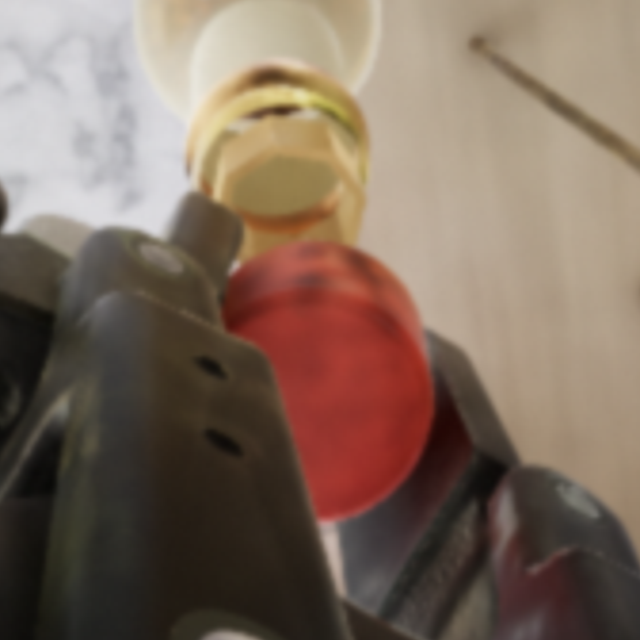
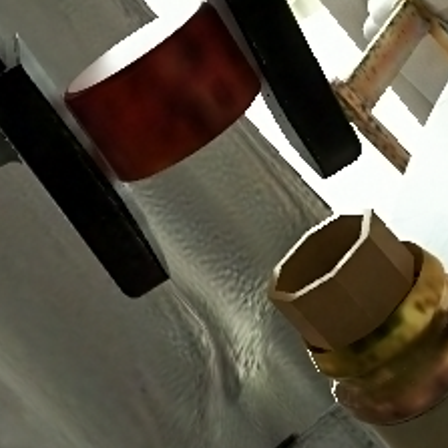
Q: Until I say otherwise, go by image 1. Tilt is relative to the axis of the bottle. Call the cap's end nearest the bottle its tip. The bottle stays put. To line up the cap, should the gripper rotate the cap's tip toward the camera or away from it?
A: Rotate the tip 6.9° toward the camera.
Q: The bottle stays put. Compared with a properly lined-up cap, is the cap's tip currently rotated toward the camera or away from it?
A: The tip is rotated 6.9° away from the camera.
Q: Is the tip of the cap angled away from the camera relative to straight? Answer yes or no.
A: yes
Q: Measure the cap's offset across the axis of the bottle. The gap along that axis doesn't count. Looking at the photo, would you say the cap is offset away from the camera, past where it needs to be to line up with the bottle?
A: Yes
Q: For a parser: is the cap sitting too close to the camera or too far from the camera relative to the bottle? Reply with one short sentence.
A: It is too far from the camera.
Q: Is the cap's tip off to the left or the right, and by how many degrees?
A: The right, 4.2°
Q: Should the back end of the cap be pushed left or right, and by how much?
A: Right, 4.2°
